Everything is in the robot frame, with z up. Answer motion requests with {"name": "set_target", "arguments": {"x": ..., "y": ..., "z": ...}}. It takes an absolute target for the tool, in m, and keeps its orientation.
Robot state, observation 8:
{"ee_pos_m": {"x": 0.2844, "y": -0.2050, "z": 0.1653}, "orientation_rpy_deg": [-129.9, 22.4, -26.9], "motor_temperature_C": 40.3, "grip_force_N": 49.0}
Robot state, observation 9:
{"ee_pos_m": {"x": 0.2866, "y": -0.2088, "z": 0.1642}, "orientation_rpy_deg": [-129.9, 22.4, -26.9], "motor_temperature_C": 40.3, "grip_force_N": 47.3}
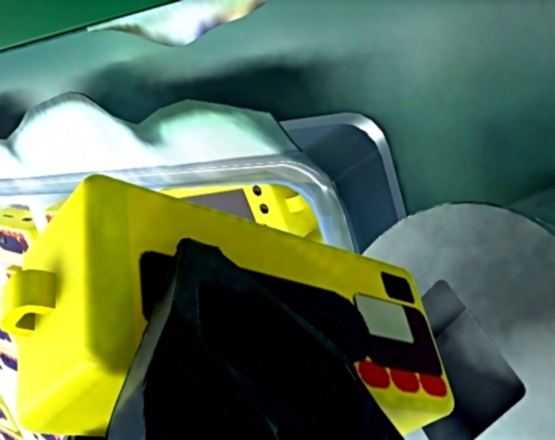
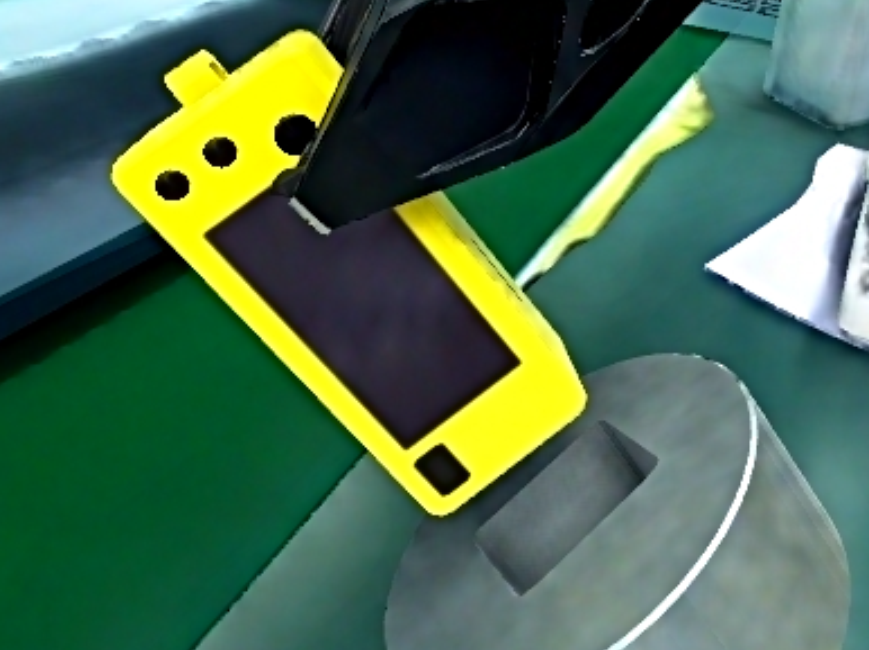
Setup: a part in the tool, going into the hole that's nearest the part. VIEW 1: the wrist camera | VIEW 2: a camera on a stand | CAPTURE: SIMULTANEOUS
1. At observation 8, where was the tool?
{"x": 0.2844, "y": -0.2050, "z": 0.1653}
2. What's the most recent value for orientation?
[-129.9, 22.4, -26.9]
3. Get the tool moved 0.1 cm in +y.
{"name": "set_target", "arguments": {"x": 0.2866, "y": -0.2078, "z": 0.1642}}
